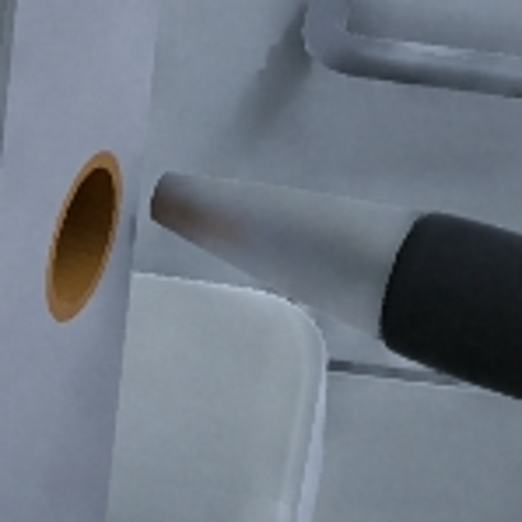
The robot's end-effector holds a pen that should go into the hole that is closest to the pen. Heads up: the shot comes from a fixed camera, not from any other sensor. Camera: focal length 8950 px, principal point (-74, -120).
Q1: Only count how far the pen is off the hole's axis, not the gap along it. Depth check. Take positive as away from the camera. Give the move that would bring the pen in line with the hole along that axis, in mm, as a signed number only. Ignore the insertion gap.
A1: -8.4

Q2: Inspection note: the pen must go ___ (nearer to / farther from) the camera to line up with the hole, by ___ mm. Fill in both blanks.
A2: Nearer to, 8.4 mm

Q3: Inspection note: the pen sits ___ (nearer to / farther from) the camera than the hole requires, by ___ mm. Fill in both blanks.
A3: Farther from, 8.4 mm

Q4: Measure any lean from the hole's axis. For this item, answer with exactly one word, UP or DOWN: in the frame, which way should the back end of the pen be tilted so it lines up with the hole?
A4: UP

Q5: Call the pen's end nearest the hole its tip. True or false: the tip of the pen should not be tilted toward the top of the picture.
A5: True

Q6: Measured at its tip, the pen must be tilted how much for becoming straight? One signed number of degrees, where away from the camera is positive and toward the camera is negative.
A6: +4°

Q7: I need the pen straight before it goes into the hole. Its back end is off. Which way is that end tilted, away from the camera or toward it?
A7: Away from the camera.

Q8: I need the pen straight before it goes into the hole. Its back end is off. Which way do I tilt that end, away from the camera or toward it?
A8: Toward the camera.

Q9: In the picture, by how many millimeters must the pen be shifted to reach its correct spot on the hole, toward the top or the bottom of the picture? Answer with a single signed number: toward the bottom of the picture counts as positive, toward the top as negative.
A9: +4.0 mm

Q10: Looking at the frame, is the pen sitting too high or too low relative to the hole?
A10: Too high
